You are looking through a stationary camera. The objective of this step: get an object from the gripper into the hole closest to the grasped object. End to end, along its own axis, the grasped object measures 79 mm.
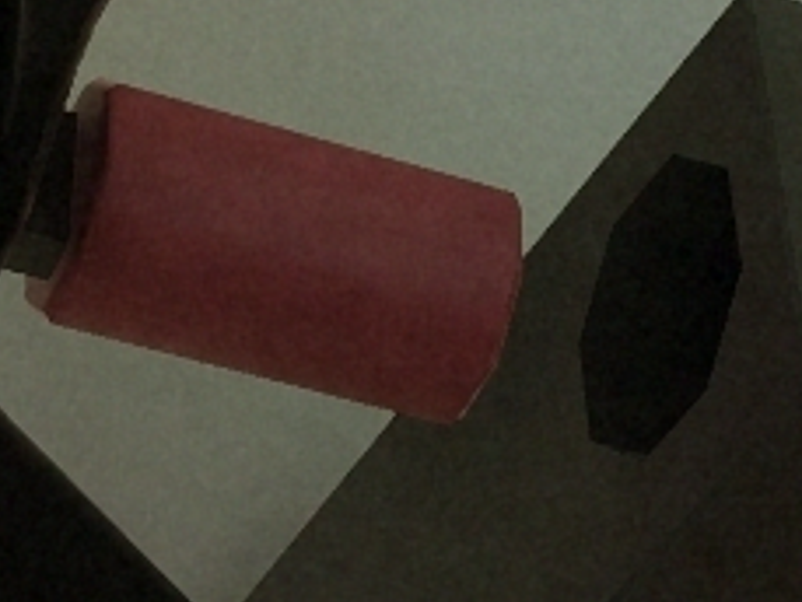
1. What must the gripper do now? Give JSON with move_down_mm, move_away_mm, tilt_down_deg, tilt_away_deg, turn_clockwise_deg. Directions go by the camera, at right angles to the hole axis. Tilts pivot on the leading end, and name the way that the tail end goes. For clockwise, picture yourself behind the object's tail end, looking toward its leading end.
{"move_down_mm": -3.8, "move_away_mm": -6.4, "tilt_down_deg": 0, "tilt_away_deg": -7, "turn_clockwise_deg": 0}
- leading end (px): (479, 306)
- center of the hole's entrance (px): (657, 305)
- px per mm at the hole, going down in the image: 12.6
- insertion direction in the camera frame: [0.86, 0.26, 0.44]
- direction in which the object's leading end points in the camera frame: [0.91, 0.26, 0.33]
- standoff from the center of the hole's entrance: 12.0 mm
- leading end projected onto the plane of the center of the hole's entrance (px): (610, 342)
